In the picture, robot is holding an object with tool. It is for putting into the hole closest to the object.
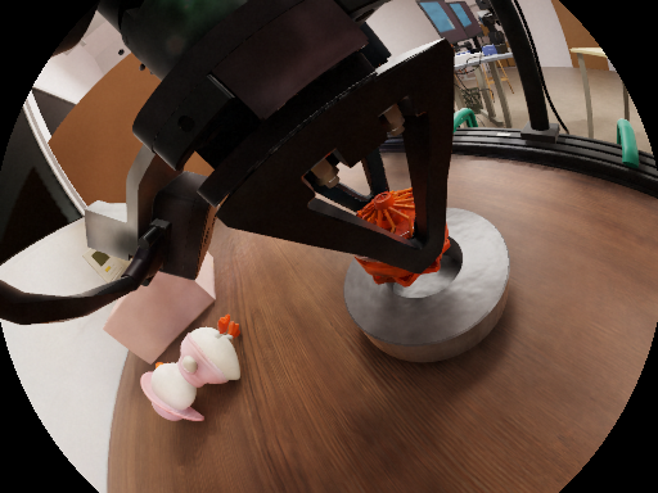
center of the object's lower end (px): (405, 251)
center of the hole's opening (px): (421, 261)
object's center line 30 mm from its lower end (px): (386, 207)
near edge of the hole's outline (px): (434, 293)
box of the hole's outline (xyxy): [382, 232, 462, 297]
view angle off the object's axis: 49°
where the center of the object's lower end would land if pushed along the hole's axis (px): (415, 273)
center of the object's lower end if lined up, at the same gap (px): (412, 239)
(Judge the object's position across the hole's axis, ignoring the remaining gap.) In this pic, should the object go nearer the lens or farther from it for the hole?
Farther
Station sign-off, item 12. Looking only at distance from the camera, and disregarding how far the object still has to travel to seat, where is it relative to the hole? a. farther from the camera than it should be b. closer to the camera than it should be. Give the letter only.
b
